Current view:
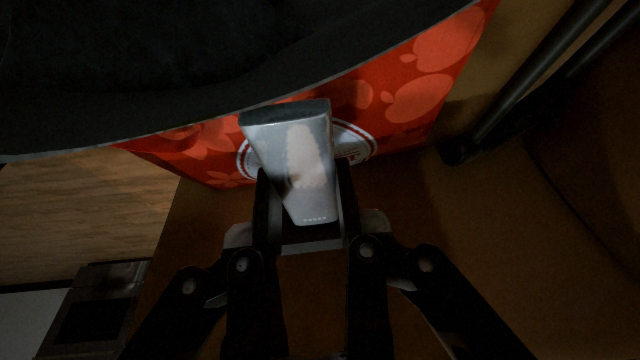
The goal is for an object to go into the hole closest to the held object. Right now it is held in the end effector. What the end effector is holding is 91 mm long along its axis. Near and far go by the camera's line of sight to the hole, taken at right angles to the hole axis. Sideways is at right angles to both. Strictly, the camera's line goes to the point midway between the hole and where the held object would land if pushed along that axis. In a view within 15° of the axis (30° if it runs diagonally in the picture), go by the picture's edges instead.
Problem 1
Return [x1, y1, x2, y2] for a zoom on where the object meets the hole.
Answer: [200, 80, 420, 300]
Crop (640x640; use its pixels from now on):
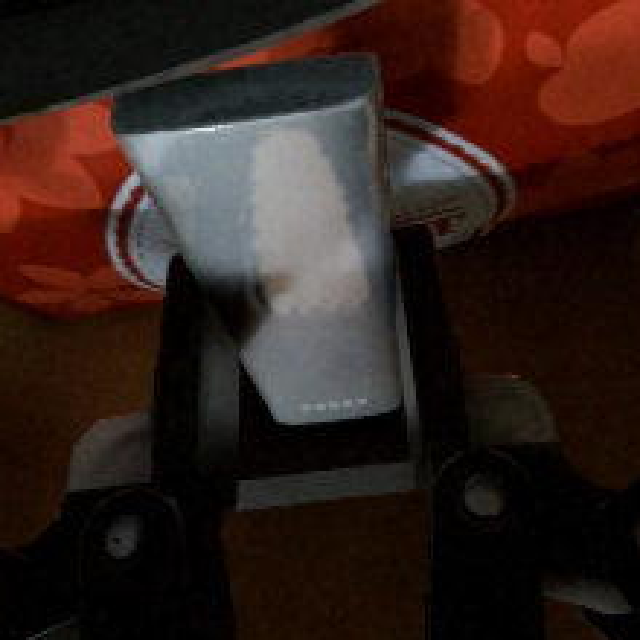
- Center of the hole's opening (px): [319, 416]
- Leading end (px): [337, 400]
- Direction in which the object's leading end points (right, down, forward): [0.10, 0.53, 0.84]
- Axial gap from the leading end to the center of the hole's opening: 10.2 mm
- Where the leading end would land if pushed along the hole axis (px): [342, 416]
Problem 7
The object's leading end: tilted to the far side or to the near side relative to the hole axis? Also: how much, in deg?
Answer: 1° to the far side
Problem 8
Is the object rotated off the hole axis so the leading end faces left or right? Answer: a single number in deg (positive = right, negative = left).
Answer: -1
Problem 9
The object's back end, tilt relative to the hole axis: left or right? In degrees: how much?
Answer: 1° right
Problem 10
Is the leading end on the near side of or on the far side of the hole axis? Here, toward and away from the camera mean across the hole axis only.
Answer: Near side
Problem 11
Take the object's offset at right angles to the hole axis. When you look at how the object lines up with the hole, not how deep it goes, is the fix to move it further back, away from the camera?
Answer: Yes
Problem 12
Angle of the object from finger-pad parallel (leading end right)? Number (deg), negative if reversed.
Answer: 1
